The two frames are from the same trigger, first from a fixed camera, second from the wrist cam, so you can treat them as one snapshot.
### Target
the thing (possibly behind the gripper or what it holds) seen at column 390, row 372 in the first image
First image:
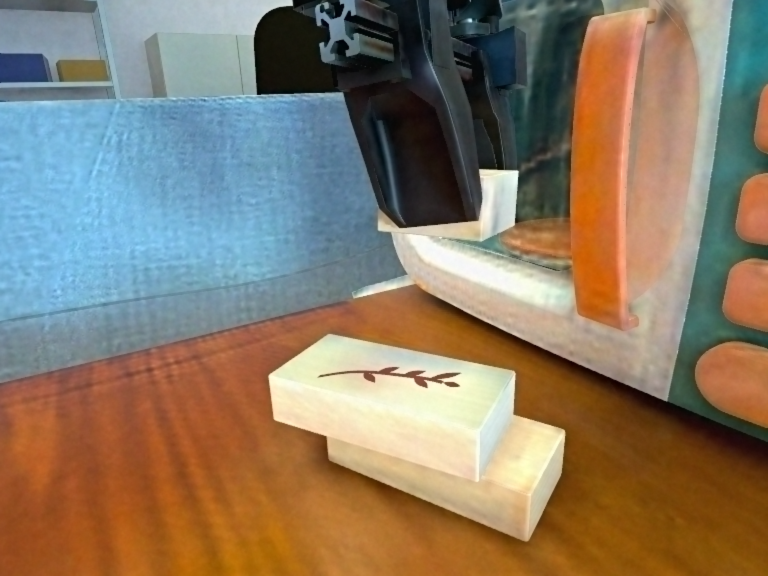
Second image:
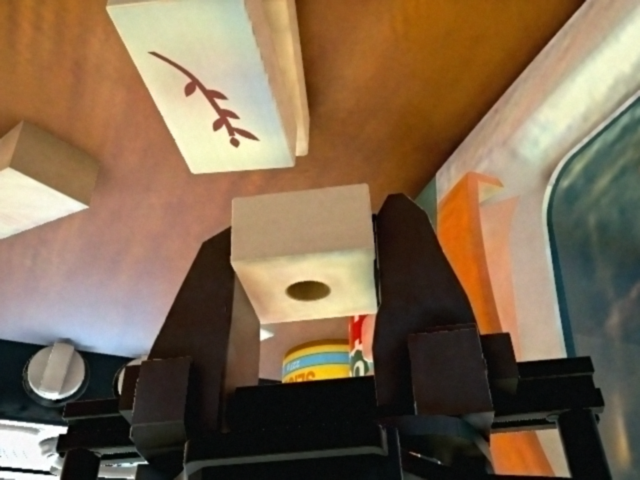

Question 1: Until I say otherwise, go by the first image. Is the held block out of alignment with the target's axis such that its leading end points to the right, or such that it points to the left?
left
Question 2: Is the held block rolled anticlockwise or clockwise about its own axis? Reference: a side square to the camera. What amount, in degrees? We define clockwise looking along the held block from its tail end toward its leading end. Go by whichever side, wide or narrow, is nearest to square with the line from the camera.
23 degrees clockwise
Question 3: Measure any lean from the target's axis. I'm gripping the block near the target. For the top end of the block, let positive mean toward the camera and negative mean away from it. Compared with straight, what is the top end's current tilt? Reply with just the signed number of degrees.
-4
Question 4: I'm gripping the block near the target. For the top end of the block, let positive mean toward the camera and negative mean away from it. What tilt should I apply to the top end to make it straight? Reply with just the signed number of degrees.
4
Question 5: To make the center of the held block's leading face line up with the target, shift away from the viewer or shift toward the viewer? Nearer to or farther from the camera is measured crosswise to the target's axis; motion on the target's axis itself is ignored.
toward
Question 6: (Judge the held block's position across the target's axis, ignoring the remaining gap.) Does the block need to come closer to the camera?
Yes.
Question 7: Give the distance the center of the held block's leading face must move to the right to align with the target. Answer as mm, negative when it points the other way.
-16.6
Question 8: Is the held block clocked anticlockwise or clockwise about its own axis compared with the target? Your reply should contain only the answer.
clockwise
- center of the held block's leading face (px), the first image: (448,228)
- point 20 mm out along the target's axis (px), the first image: (388,304)
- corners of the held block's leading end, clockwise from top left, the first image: (376,231), (422,218), (515,225), (481,241)
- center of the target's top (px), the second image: (212,98)
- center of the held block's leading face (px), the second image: (309,227)
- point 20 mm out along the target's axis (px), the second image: (203,162)
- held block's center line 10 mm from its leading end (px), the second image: (310,266)
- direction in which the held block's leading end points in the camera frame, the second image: [-0.04, -0.85, 0.52]
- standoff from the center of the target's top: 35.5 mm
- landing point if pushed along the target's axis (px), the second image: (314,109)
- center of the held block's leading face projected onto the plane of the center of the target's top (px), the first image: (447,341)
